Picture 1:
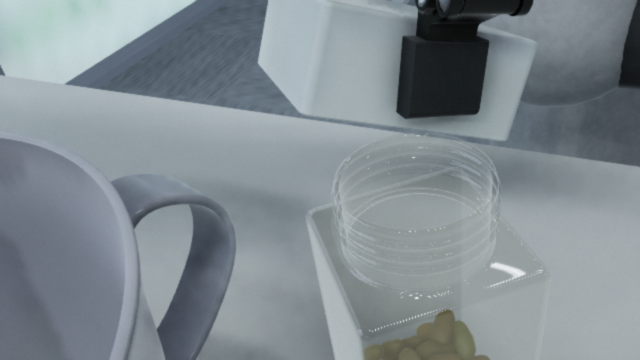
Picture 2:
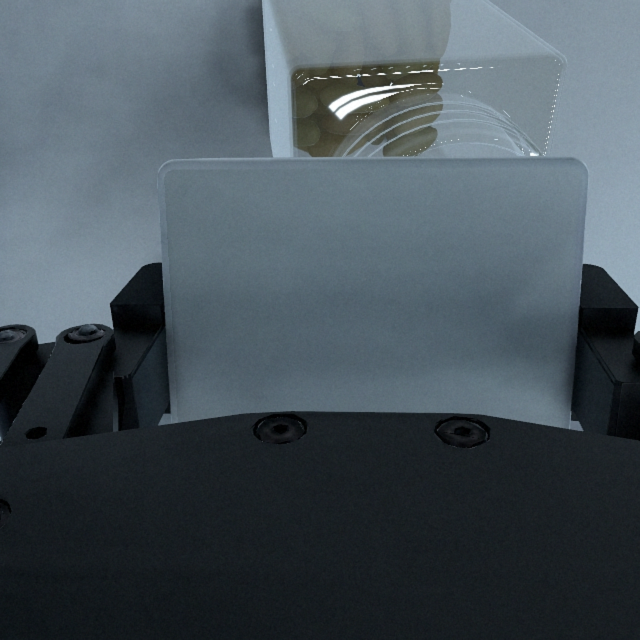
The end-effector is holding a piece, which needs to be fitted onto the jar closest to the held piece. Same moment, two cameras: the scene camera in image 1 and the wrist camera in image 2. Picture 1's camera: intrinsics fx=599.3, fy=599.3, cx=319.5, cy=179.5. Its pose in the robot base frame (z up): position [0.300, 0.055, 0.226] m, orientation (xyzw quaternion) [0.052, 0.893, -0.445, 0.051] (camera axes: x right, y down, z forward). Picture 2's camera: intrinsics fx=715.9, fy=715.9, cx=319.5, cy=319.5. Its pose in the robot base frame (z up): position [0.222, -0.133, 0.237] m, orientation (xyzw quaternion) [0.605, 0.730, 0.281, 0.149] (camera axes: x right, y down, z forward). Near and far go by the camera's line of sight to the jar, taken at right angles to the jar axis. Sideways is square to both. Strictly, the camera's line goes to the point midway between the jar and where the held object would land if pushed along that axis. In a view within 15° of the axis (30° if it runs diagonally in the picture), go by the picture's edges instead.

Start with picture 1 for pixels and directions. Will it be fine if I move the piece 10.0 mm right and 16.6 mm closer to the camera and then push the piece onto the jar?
No. Swing the piece's back end 18° left and 19° closer to the camera, pivoting on its leading end. Then make that move, and guide it straight on.
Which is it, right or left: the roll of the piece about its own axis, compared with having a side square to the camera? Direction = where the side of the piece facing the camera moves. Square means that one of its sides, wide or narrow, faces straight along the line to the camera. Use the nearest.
Right
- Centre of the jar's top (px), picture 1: [413, 177]
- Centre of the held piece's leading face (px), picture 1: [371, 98]
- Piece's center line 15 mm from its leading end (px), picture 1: [384, 46]
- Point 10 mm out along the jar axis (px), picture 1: [411, 147]
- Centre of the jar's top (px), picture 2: [451, 248]
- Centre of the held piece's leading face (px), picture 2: [368, 325]
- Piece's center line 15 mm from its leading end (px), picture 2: [367, 347]
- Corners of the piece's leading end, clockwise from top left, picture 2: [199, 158], [546, 155], [525, 480], [213, 472]
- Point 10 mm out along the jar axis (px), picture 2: [466, 277]
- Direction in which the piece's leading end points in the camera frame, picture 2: [0.07, -0.23, 0.97]
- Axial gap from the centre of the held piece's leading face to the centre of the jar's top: 16.6 mm
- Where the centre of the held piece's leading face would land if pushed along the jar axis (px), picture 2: [353, 273]
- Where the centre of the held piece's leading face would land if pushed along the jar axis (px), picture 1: [376, 146]
